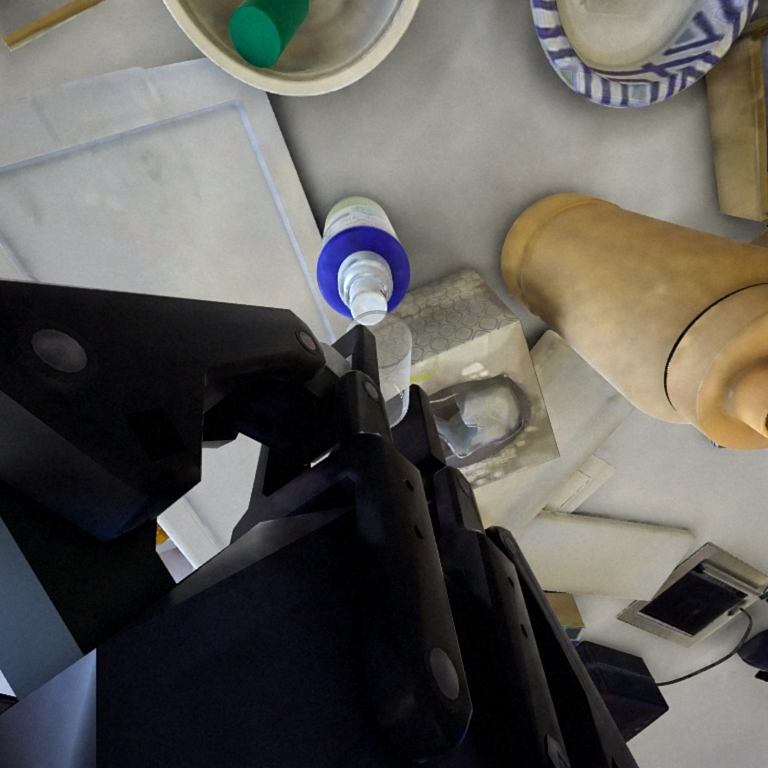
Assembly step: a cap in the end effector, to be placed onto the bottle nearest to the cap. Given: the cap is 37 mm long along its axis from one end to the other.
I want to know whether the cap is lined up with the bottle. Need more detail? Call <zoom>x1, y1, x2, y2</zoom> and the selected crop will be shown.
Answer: <zoom>300, 250, 450, 400</zoom>
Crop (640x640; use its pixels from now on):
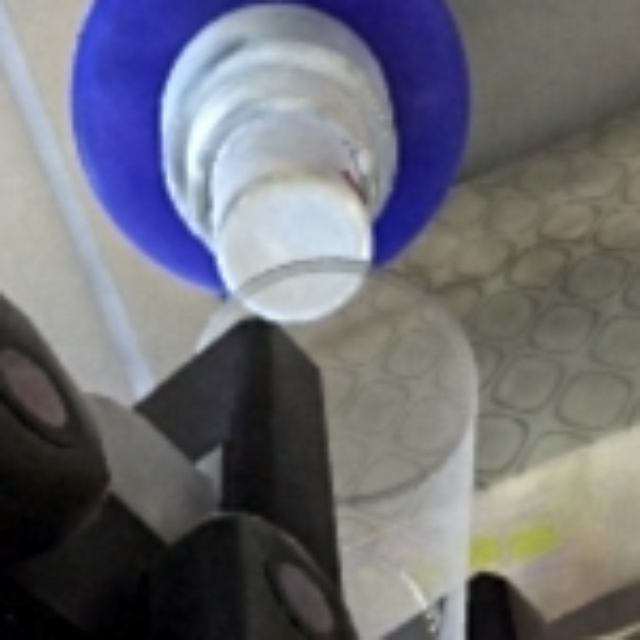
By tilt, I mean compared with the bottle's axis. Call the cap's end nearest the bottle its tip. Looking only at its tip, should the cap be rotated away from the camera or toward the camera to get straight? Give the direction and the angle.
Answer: Away from the camera, 6°
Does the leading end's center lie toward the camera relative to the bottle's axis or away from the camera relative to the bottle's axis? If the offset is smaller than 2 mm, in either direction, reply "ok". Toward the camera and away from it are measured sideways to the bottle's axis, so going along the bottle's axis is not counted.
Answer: toward
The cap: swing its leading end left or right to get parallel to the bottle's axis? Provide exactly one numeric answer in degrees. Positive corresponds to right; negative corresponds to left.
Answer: -8
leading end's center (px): x=334, y=386
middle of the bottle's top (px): x=295, y=250
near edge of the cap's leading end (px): x=311, y=257
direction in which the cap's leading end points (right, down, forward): [0.05, -0.57, 0.82]
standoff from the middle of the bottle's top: 45.4 mm
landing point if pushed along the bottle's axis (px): x=303, y=213
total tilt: 10°
